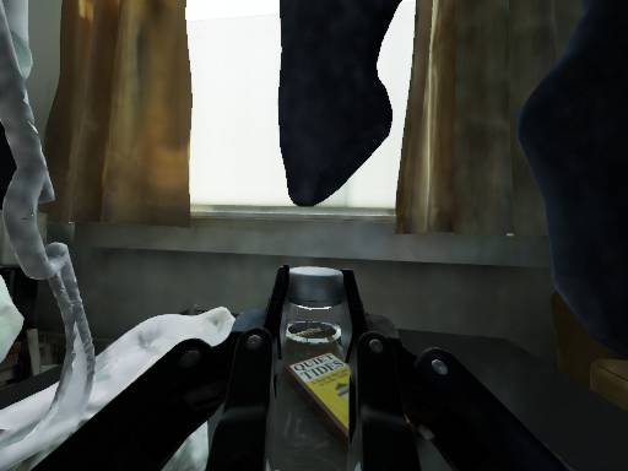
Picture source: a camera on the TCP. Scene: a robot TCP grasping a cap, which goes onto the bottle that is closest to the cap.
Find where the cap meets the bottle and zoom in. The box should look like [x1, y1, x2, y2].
[250, 240, 380, 370]
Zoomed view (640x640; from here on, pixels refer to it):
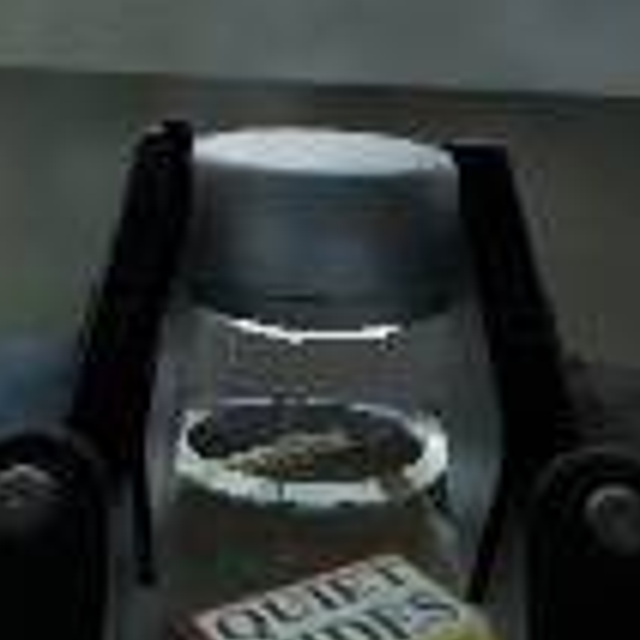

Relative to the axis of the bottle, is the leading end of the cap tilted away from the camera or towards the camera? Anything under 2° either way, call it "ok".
ok

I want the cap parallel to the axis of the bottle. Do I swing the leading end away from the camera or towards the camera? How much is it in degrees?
0.8° towards
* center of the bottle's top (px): (310, 303)
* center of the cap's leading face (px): (317, 285)
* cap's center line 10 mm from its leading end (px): (321, 188)
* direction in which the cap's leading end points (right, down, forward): [-0.05, 1.00, -0.01]
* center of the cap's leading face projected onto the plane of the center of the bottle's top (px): (316, 304)
